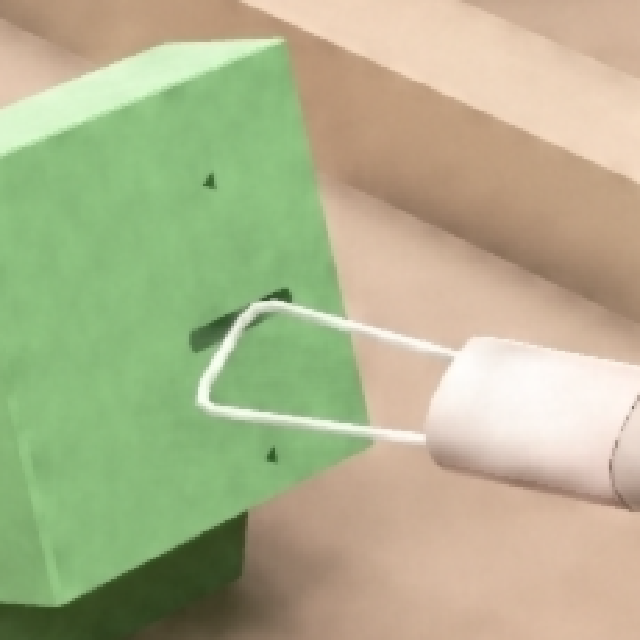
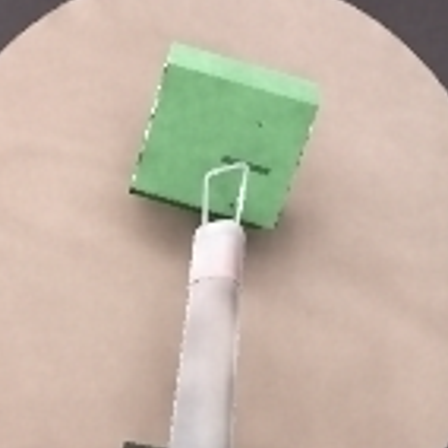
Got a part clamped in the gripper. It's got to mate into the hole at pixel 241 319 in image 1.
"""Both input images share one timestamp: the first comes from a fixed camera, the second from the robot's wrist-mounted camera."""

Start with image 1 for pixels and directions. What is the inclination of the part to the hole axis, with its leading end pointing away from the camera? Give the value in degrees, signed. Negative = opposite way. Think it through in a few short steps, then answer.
If it were straight, the part would be seen about 45° from end-on
It's seen about 50° from end-on
Its rear end leans 50 - 45 = 5° farther from the camera, so its leading end points closer to the camera
Final answer: -5
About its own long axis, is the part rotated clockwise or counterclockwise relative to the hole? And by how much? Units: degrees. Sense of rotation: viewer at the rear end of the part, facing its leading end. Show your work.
Across its leading end, its midline runs from [188, 403] to [247, 302]
Matched to the hole, that would run from [177, 372] to [258, 332]
So it's rolled about 36° counterclockwise
Final answer: 36 degrees counterclockwise
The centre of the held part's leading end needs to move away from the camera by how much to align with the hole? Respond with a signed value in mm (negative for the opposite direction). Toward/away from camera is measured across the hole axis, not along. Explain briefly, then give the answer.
Image 1: leading end at [218, 352], hole at [241, 319]
Image 2: leading end at [226, 167], hole at [245, 165]
Let g be the gap along the axis, d the offset away from image 1's camera, and s the offset downward in image 1
s ≈ 2.9 mm
In image 1 it looks -2.0 mm out along the axis: 0.71 g + 0.71 d = -2.0
In image 2 it looks -5.1 mm across the axis (right is positive): 0.83 d - 0.56 s = -5.1
Solving: g = 1.4 mm, d = -4.2 mm
Final answer: 4.2
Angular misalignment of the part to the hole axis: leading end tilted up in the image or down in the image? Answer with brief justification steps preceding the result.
Leading end at [218, 352]
30 mm back along its center line: [481, 406]
If it were straight, that would be at [466, 356]
The difference has a component of 49.9 px down in the image
At about 11.7 px/mm, that's 49.9 / 11.7 = 4.3 mm
Its rear end leans asin(4.3 / 30) = 8° that way, so its leading end points up in the image
Final answer: Up
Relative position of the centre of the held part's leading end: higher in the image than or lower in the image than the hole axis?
Lower
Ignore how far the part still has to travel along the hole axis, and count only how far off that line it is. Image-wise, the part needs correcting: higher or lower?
Higher
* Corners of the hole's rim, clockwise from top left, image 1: [187, 333], [289, 285], [294, 307], [192, 355]
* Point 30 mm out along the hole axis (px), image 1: [488, 322]
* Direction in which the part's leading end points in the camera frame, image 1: [-0.79, -0.12, 0.61]
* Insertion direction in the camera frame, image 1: [-0.74, 0.03, 0.67]
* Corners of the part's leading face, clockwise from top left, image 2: [207, 170], [245, 160], [246, 163], [208, 173]
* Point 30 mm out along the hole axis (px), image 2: [243, 221]
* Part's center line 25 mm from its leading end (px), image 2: [221, 226]
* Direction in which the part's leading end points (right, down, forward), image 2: [0.13, -0.53, 0.84]
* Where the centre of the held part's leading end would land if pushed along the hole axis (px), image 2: [227, 165]
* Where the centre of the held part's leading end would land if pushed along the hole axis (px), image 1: [208, 352]
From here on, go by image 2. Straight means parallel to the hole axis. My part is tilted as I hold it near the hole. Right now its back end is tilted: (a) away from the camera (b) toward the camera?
a
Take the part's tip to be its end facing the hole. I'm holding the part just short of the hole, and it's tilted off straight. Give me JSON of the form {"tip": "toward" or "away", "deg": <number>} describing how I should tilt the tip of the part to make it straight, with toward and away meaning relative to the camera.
{"tip": "away", "deg": 9}
